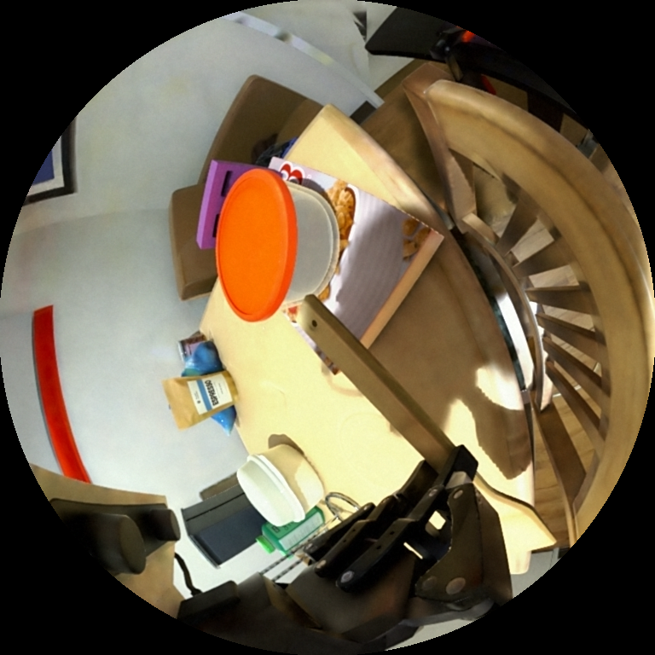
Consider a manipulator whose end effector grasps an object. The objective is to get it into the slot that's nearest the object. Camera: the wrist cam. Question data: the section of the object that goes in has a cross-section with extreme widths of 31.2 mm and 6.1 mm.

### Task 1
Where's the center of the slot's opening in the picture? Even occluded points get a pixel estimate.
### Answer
(217,225)
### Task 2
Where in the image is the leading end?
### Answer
(302,307)
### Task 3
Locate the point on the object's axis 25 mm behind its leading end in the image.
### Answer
(323,330)
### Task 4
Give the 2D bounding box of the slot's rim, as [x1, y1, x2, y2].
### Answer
[212, 213, 222, 237]
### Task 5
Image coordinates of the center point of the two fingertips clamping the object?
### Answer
(448,460)
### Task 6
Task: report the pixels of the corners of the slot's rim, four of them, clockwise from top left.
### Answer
(216,213), (222,213), (218,237), (212,237)
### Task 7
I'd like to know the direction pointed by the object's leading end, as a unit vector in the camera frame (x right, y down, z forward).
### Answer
[-0.63, -0.69, 0.36]
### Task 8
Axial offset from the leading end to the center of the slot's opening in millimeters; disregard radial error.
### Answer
Hard to tell at this size: about 166 to 198 mm. A closer look would settle it.
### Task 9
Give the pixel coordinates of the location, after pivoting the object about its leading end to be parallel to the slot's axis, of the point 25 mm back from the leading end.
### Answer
(322,330)
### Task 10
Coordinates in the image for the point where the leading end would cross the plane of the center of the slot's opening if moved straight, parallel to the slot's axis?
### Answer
(224,214)
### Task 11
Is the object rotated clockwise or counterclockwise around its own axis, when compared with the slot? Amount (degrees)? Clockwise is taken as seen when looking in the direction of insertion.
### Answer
3° counterclockwise
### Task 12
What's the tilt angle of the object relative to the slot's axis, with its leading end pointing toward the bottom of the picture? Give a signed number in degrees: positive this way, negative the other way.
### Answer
-1
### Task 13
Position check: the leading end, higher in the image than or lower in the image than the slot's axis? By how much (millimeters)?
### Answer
11 mm higher
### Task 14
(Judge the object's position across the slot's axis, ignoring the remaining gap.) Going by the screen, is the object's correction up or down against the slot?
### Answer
The correction is down on the screen.
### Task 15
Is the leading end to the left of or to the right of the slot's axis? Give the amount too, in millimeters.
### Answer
14 mm right
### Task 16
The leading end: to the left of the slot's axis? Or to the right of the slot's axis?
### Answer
Right
